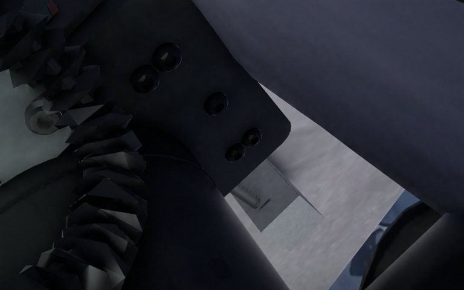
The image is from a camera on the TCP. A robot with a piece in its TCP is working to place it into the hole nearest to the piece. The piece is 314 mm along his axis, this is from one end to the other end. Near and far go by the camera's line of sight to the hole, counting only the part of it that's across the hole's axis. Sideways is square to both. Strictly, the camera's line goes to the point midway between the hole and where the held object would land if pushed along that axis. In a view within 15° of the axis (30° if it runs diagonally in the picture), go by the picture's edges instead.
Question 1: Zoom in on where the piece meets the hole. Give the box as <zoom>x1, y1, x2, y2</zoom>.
<zoom>200, 170, 300, 270</zoom>
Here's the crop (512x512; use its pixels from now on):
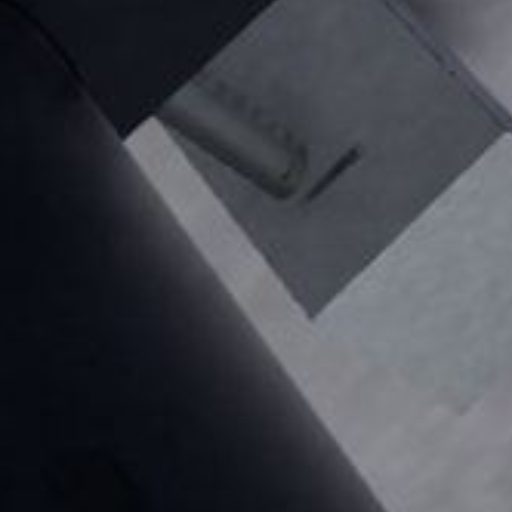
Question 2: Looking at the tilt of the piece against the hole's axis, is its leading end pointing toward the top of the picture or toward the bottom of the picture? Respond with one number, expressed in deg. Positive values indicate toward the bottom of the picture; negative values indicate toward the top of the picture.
0
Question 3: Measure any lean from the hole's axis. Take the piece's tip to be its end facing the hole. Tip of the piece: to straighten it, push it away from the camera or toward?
Toward
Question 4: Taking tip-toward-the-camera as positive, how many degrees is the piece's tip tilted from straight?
-6 degrees
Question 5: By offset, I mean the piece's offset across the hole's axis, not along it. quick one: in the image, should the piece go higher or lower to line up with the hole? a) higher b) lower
a
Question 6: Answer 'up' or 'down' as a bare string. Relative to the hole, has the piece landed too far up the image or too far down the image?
down
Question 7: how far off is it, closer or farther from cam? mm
farther, 2.7 mm
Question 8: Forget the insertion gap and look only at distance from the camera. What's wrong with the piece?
Too far from the camera.
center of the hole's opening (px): [331, 174]
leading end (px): [301, 178]
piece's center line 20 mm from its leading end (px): [250, 143]
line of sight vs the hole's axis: 34 degrees
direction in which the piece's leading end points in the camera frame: [0.45, 0.40, 0.80]
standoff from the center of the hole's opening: 2.5 mm
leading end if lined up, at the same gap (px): [324, 169]
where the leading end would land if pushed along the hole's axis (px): [308, 184]
